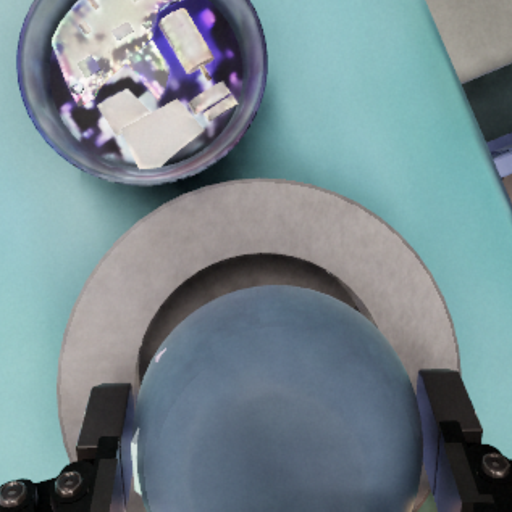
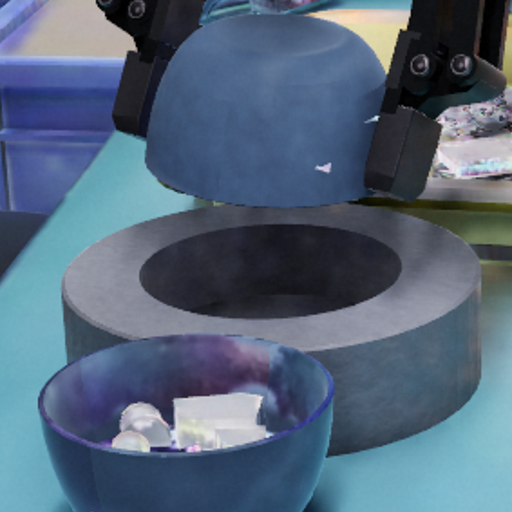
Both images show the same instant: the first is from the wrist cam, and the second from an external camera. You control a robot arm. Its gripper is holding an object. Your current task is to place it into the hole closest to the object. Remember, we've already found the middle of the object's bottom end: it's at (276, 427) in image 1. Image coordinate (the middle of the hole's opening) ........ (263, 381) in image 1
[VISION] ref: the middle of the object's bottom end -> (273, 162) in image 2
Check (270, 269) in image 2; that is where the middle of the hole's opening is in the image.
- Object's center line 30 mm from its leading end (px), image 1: (281, 477)
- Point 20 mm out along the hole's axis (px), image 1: (271, 402)
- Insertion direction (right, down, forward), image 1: [-0.08, 0.08, 0.99]
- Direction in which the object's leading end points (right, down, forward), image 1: [-0.01, 0.07, 1.00]
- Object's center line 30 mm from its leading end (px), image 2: (277, 42)
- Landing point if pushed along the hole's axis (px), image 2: (277, 263)
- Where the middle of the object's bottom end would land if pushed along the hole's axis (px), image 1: (264, 397)
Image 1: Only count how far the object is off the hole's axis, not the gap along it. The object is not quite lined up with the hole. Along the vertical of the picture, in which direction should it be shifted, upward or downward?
Upward
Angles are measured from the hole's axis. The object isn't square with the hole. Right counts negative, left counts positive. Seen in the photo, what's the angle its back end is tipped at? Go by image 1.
4°
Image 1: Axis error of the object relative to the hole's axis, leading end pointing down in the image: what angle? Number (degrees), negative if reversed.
-1
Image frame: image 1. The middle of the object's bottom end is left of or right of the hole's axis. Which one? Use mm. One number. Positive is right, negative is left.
0
